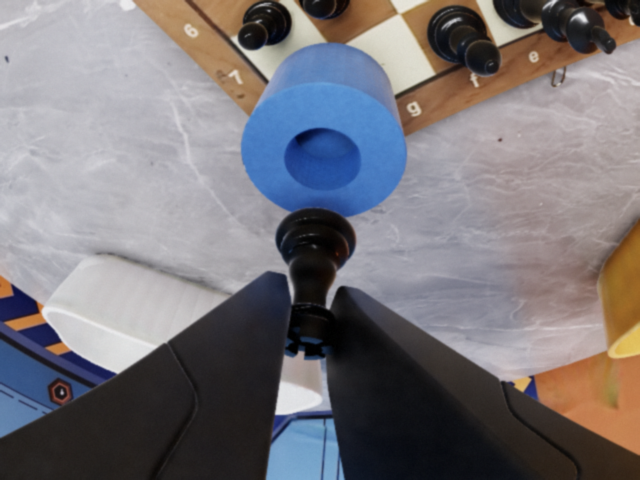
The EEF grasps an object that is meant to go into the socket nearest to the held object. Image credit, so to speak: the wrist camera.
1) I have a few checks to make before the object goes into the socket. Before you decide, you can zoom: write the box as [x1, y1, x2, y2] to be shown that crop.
[120, 120, 430, 430]
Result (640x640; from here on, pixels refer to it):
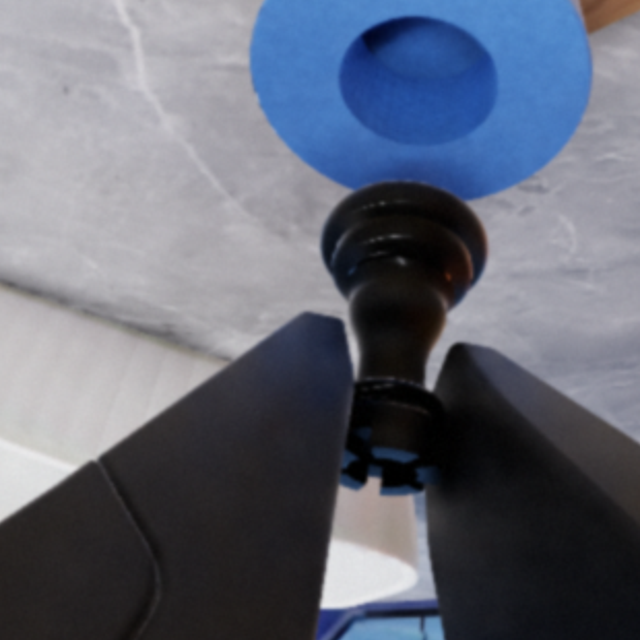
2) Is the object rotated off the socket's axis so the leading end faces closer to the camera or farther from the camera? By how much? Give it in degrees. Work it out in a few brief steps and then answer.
If it were straight, the object would be seen about 49° from end-on
It's seen about 46° from end-on
Its back end leans 49 - 46 = 3° closer to the camera, so its leading end points farther from the camera
Answer: Farther, 3°
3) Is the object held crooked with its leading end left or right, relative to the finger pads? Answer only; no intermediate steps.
Right
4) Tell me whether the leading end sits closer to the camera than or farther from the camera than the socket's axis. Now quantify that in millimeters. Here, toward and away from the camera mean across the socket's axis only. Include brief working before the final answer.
Leading end at (405, 237), socket at (418, 85)
Gap along the axis ≈ 24.3 mm
Pushed straight in, it lands at (421, 105)
Its miss has a component of 19.4 px farther from the camera
Scale that way ≈ 5.88 px/mm
Offset = 19.4 / 5.88 = 3.3 mm
Answer: Farther, 3.3 mm
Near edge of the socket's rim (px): (426, 16)
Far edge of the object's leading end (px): (398, 290)
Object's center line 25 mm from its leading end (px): (384, 440)
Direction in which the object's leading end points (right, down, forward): [0.07, -0.73, 0.68]
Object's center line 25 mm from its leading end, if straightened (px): (380, 445)
